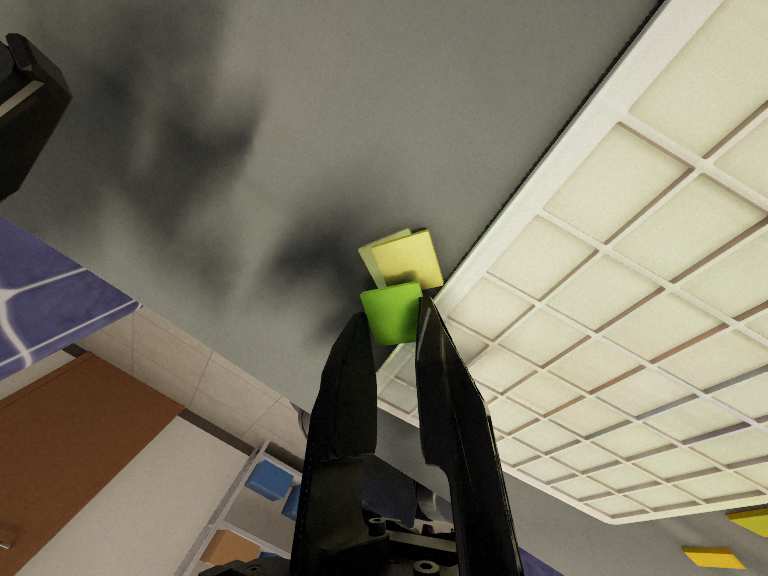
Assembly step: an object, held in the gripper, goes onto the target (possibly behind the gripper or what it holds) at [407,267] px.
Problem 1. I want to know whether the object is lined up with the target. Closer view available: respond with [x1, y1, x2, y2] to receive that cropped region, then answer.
[320, 200, 520, 400]
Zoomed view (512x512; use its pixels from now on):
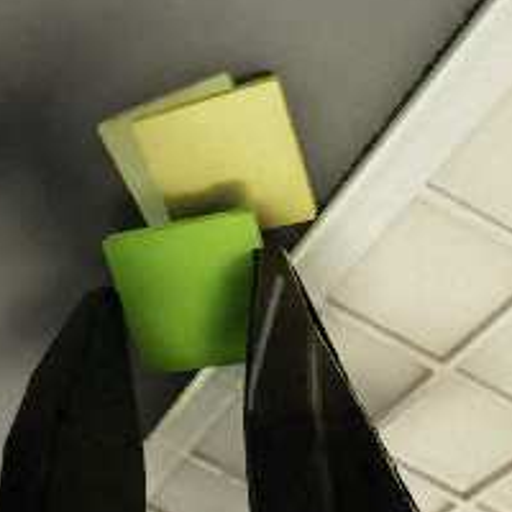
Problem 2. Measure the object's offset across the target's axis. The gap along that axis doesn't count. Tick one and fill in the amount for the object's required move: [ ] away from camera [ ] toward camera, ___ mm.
Toward camera, 17 mm
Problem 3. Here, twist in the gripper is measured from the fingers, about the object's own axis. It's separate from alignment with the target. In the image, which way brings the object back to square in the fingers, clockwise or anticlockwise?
anticlockwise
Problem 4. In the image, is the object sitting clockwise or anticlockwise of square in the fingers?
clockwise
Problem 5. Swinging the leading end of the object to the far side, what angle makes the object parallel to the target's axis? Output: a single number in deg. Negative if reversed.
-11
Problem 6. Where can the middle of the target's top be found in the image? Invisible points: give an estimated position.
(223, 171)
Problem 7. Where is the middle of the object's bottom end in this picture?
(197, 291)
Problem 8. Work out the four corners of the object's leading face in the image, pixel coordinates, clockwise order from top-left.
(107, 235), (253, 205), (290, 349), (150, 366)
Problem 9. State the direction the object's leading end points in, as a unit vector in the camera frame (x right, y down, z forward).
[0.27, -0.31, 0.91]
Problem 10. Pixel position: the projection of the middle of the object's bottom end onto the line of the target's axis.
(212, 206)
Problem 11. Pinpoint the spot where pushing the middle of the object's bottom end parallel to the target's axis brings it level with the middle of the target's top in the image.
(209, 251)
